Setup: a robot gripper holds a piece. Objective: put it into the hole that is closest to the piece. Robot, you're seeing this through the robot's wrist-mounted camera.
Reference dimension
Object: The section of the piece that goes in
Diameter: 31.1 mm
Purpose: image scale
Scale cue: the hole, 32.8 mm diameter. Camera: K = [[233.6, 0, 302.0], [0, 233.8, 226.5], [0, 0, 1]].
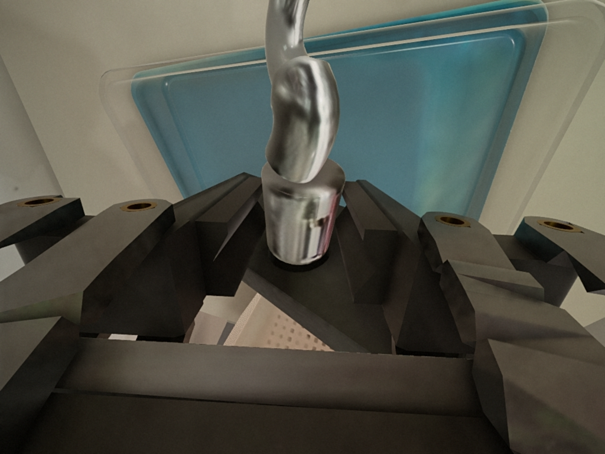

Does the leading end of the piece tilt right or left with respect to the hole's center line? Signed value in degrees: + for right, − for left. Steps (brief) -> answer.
Leading end at (298, 240)
50 mm back along its center line: (306, 147)
If it were straight, that would be at (287, 138)
The difference has a component of 17.0 px right
At about 2.74 px/mm, that's 17.0 / 2.74 = 6.2 mm
Its back end leans asin(6.2 / 50) = 7° that way, so its leading end points left
Answer: -7

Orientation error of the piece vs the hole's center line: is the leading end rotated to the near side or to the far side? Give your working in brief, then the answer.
If it were straight, the piece would be seen about 50° from end-on
It's seen about 41° from end-on
Its back end leans 50 - 41 = 9° to the near side, so its leading end points to the far side
Answer: far side

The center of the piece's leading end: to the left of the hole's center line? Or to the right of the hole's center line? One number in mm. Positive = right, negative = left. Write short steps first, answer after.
Leading end at (298, 240), hole at (299, 248)
Gap along the axis ≈ 5.8 mm
Pushed straight in, it lands at (299, 248)
Its miss has a component of 0.6 px left
Scale that way ≈ 1.92 px/mm
Offset = 0.6 / 1.92 = 0.3 mm
Answer: -0.3

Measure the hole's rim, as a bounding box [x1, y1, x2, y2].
[268, 229, 331, 272]

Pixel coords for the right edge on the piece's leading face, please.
(328, 239)

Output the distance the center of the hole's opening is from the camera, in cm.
12.2 cm

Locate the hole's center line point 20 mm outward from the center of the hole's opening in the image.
(296, 216)
